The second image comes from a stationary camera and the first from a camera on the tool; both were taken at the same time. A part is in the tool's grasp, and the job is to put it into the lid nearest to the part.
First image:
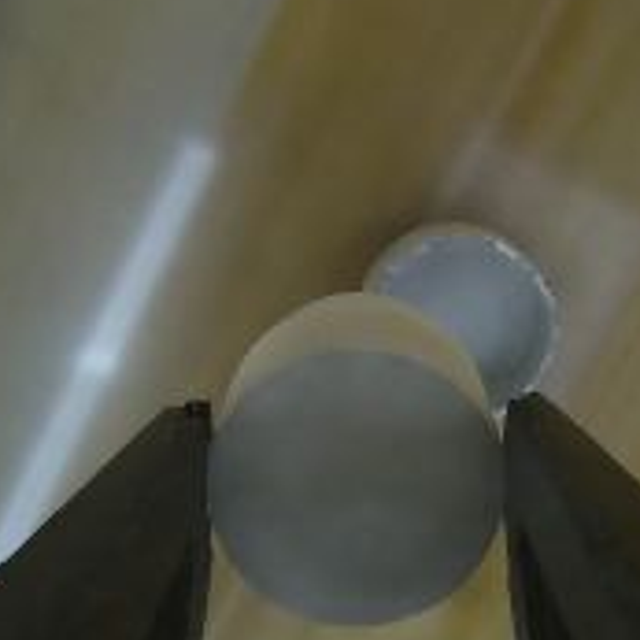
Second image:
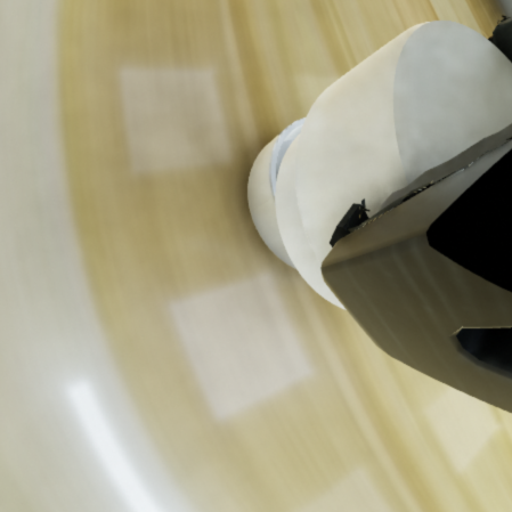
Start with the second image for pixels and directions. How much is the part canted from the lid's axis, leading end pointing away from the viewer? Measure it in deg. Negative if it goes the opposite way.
3

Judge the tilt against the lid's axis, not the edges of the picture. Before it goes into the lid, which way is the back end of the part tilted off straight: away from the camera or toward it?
The back end is tilted 3° toward the camera.

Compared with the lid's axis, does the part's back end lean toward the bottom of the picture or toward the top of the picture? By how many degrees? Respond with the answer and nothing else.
Down, 4°

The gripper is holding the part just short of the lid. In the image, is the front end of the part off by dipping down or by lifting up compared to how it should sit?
up

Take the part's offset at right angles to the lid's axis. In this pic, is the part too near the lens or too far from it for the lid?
Too near

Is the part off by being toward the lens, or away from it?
Toward the lens, 18.0 mm.

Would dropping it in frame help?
No

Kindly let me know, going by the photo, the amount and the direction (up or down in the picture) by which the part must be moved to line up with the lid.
Up, 5.7 mm
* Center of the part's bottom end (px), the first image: (357,391)
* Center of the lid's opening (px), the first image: (460,332)
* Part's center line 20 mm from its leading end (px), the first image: (356,473)
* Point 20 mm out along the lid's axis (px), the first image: (487,382)
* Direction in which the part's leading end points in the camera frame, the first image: [0.00, -0.13, 0.99]
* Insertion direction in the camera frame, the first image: [-0.08, -0.09, 0.99]
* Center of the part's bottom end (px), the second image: (366,211)
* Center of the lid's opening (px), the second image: (340,187)
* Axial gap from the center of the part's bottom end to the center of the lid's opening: 21.4 mm
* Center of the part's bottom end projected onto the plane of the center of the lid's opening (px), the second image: (291,247)
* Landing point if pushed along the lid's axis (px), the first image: (348,336)

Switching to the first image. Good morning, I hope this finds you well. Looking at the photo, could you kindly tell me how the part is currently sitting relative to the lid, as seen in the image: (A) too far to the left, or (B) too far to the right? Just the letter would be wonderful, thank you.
A

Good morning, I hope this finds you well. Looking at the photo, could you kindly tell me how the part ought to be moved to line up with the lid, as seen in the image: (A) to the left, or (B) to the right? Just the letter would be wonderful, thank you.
B
